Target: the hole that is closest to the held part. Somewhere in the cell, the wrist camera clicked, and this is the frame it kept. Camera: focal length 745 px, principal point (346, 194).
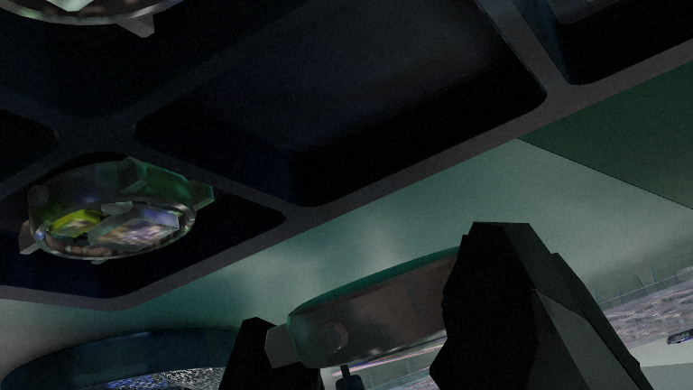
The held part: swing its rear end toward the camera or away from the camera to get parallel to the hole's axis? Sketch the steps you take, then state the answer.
If it were straight, the held part would be seen about 75° from end-on
It's seen about 94° from end-on
Its rear end leans 94 - 75 = 19° away from the camera, so its leading end points toward the camera
Answer: toward

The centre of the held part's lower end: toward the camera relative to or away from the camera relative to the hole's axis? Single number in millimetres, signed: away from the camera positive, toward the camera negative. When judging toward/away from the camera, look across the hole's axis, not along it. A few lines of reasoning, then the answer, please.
Leading end at (382, 275), hole at (357, 115)
Gap along the axis ≈ 32.2 mm
Pushed straight in, it lands at (339, 116)
Its miss has a component of 3.8 px toward the camera
Scale that way ≈ 2.46 px/mm
Offset = 3.8 / 2.46 = 1.5 mm
Answer: -1.5

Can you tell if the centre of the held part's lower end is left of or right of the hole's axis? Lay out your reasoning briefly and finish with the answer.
Leading end at (382, 275), hole at (357, 115)
Gap along the axis ≈ 32.2 mm
Pushed straight in, it lands at (339, 116)
Its miss has a component of 17.8 px left
Scale that way ≈ 5.24 px/mm
Offset = 17.8 / 5.24 = 3.4 mm
Answer: left

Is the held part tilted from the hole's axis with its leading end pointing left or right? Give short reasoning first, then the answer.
Leading end at (382, 275)
10 mm back along its center line: (402, 330)
If it were straight, that would be at (396, 331)
The difference has a component of 5.1 px right
At about 5.86 px/mm, that's 5.1 / 5.86 = 0.9 mm
Its rear end leans asin(0.9 / 10) = 5° that way, so its leading end points left
Answer: left
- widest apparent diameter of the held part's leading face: 208 px
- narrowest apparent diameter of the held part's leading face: 14 px
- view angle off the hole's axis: 62 deg
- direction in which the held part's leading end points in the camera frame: [-0.34, -0.94, 0.06]
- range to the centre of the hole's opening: 14.4 cm
